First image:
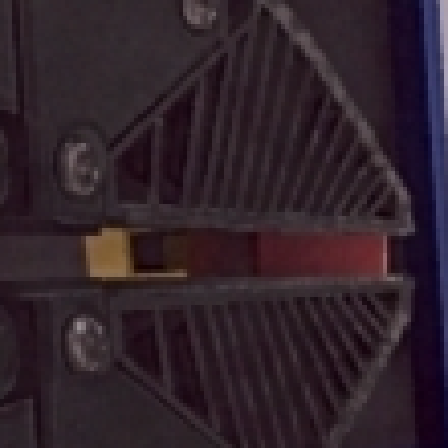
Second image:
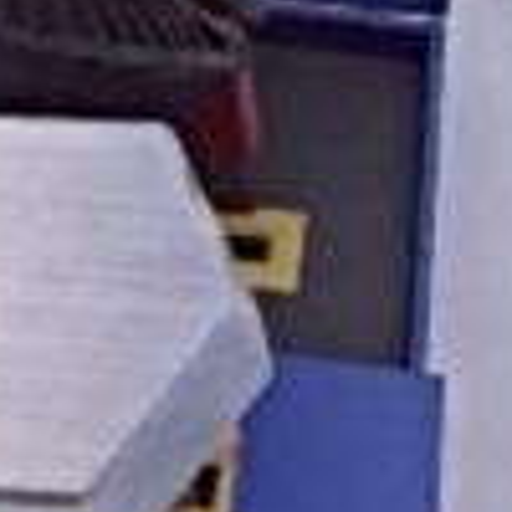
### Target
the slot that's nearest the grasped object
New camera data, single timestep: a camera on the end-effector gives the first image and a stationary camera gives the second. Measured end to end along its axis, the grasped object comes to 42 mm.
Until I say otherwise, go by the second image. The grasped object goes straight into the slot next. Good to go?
Not yet. Tilt the grasped object's rear end 6° to the right and 4° nearer to the camera, pivoting on its leading end. Twist it 5° anticlockwise, as seen from its rear end. Shift the grasped object 1.5 mm to the right and 0.9 mm nearer to the camera. Then push it straight in.
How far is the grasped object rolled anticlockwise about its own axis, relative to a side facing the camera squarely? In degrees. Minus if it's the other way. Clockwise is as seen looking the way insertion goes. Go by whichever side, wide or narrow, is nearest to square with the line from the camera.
-24
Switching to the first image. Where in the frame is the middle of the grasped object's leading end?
[207, 253]
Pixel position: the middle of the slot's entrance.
[181, 251]
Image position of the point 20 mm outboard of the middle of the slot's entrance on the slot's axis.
[245, 259]
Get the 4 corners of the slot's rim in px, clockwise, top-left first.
[125, 227], [229, 221], [234, 274], [131, 282]
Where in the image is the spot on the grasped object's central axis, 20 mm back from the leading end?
[258, 254]
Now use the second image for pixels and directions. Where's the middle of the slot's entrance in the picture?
[235, 243]
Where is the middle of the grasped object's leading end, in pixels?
[225, 205]
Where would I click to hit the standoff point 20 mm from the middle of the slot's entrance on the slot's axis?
[232, 185]
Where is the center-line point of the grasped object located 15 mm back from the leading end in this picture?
[212, 152]
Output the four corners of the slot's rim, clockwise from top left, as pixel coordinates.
[202, 223], [275, 231], [270, 265], [195, 256]
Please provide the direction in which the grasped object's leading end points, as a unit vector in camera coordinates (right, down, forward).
[0.04, 0.48, 0.87]
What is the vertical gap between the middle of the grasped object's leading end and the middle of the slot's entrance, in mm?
12.4 mm
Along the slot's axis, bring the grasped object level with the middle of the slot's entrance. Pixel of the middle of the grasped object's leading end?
[228, 240]
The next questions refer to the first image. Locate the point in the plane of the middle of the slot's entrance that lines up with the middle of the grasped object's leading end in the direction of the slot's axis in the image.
[169, 248]
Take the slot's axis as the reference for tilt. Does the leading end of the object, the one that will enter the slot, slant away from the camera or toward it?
away
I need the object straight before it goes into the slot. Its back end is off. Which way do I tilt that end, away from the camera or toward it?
Away from the camera.
